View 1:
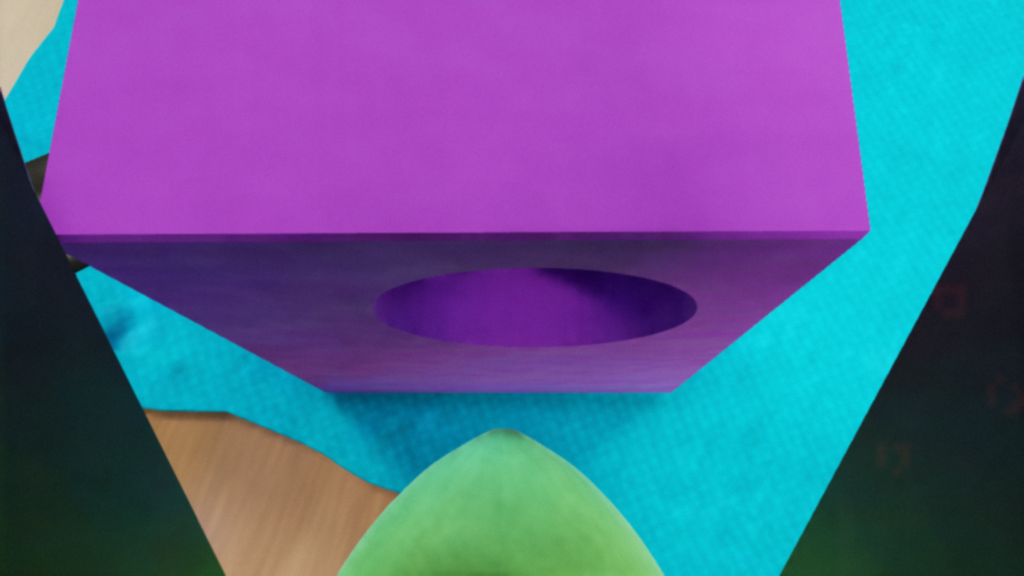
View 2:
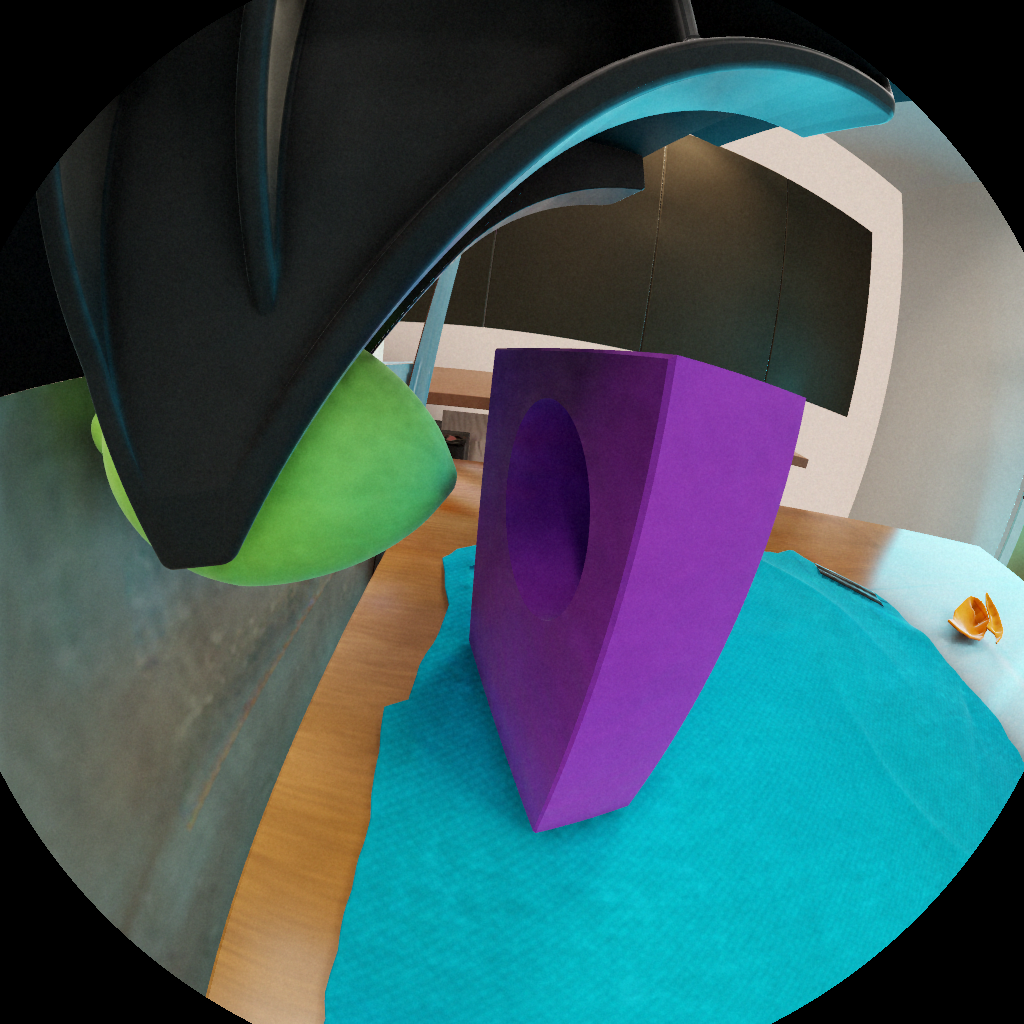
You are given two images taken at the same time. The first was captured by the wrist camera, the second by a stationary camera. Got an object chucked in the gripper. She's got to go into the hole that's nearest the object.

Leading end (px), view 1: [503, 428]
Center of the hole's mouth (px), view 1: [533, 315]
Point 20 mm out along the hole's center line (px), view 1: [534, 472]
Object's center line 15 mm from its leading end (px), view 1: [502, 560]
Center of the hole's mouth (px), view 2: [537, 509]
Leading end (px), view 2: [456, 480]
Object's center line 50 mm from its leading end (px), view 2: [196, 439]
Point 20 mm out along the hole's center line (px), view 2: [430, 509]
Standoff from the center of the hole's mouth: 15.0 mm
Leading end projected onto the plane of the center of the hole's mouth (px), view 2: [533, 482]
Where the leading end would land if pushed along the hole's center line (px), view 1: [504, 307]
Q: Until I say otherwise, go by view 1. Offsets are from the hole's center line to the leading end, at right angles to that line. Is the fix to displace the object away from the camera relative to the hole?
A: Yes
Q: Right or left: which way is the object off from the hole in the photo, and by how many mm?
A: Left, 3.8 mm
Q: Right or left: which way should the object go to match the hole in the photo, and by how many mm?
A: Right, 3.8 mm
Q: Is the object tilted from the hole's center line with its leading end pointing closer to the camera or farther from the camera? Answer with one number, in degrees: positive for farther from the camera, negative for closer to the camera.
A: 9
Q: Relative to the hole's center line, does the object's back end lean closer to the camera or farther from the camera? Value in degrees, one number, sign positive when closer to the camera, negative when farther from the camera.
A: 9
